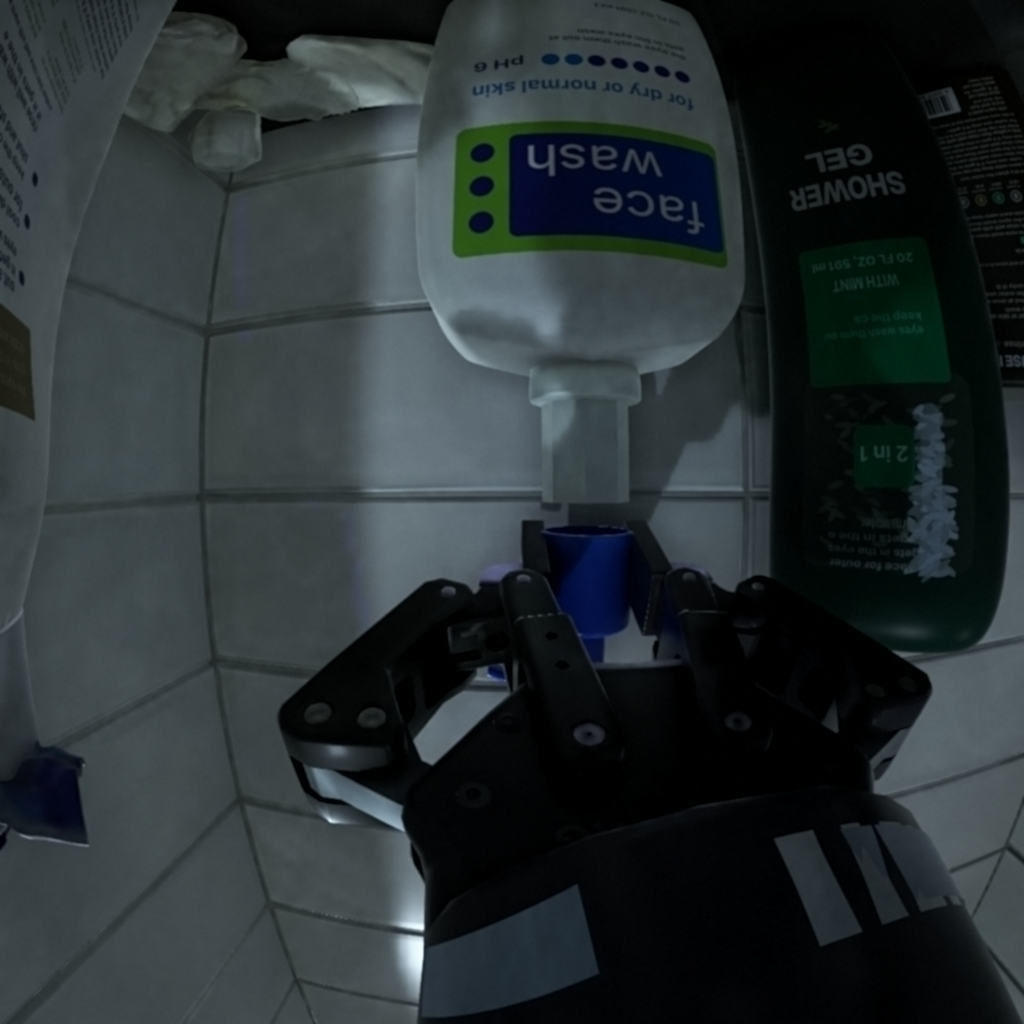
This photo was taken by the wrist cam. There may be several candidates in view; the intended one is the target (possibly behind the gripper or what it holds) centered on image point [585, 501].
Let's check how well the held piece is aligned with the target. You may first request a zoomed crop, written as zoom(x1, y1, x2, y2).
zoom(500, 470, 700, 670)
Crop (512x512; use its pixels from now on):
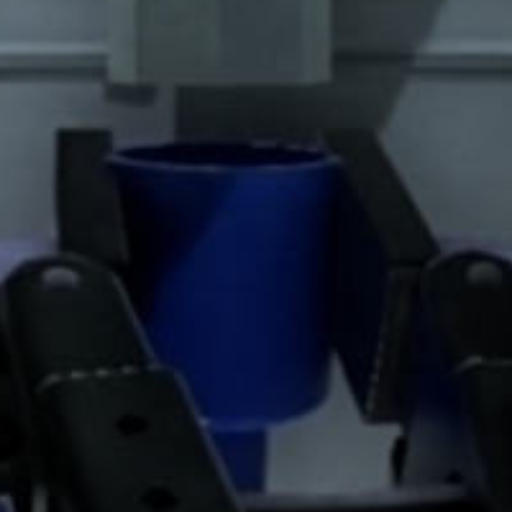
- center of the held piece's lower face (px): [221, 154]
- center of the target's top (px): [219, 81]
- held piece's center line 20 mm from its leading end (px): [218, 313]
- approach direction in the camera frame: [-0.01, -1.00, -0.05]
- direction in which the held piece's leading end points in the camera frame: [0.00, -1.00, -0.08]
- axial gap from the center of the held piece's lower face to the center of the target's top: 0.94 cm
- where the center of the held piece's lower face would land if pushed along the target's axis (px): [222, 78]

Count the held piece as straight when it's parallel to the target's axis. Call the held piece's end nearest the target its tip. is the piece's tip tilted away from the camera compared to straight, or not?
no

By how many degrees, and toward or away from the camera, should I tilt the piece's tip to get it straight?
1.6 degrees, away from the camera.

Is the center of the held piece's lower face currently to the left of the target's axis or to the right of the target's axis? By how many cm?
right, 0.03 cm
